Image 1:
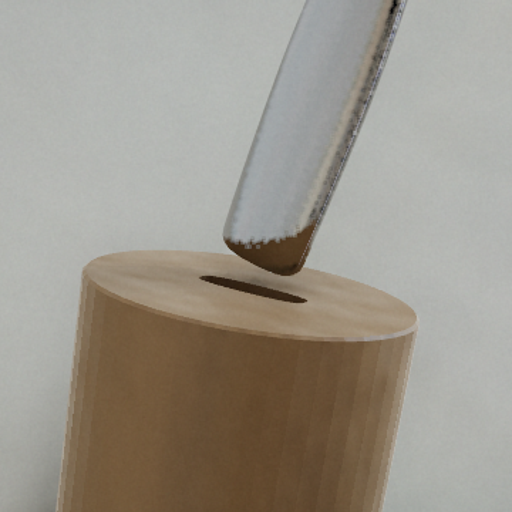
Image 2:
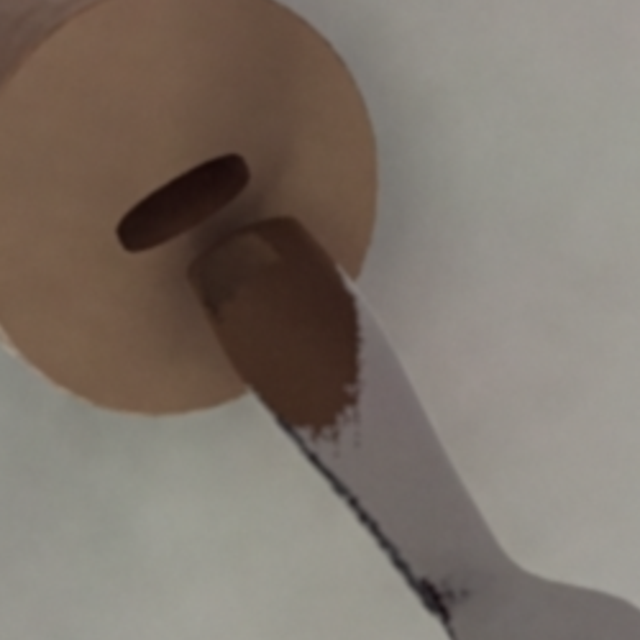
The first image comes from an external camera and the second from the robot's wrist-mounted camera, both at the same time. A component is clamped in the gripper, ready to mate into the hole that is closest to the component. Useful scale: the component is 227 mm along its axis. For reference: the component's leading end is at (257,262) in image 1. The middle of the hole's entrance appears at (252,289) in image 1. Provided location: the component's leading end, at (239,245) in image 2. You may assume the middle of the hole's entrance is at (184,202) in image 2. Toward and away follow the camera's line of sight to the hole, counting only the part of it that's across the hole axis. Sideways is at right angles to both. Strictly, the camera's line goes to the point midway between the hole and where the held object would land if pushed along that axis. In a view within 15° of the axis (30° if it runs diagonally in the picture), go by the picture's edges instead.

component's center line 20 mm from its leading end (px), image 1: (292,168)
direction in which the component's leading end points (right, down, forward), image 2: [-0.31, -0.31, 0.90]
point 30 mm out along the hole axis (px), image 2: (271,245)
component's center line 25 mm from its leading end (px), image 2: (277,300)
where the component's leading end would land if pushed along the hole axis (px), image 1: (254,279)

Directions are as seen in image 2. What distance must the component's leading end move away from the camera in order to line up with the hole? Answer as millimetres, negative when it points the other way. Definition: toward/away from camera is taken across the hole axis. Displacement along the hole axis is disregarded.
-9.4
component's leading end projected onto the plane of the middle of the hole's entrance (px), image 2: (229,240)
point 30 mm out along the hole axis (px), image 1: (276,131)
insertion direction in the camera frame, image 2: [-0.51, -0.22, 0.83]

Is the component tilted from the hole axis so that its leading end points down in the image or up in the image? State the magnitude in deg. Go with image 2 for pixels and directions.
9.9 degrees up

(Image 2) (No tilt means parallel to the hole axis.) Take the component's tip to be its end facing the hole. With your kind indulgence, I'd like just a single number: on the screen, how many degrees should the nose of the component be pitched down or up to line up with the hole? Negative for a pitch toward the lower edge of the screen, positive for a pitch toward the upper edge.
-9.9°

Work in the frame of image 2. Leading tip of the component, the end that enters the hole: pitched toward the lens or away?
Away

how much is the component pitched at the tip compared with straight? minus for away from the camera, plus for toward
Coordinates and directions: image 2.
-8.7°

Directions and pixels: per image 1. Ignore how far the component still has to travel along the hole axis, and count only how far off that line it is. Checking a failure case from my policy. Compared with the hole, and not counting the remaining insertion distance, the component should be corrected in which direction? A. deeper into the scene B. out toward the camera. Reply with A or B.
B

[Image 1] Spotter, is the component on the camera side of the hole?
No
